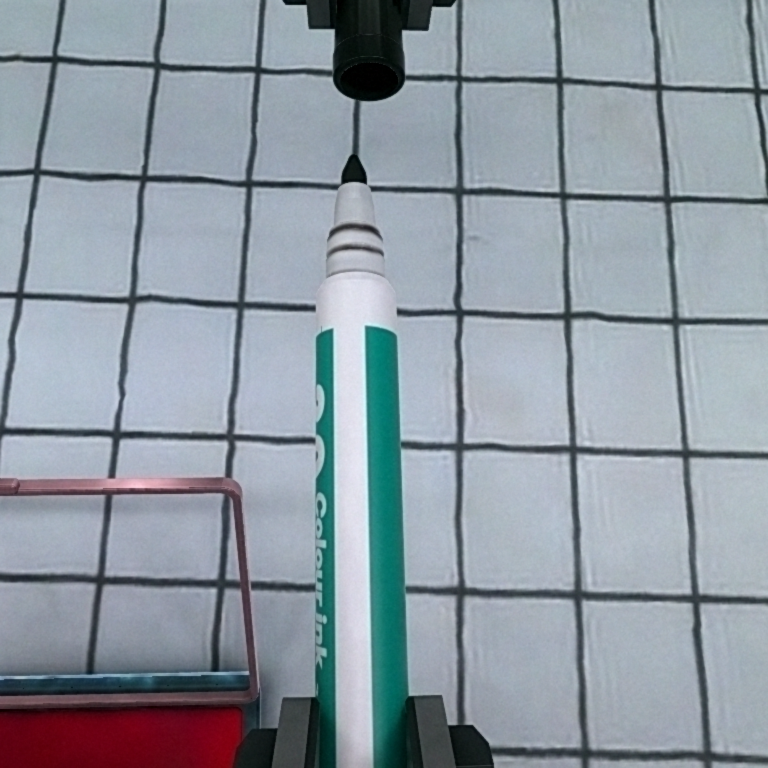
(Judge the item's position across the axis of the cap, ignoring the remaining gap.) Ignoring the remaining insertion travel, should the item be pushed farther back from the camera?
Yes.
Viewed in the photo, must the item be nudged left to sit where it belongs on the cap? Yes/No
No
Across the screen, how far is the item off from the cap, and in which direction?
3.6 mm to the left
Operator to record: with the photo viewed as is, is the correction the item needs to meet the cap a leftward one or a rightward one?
Rightward
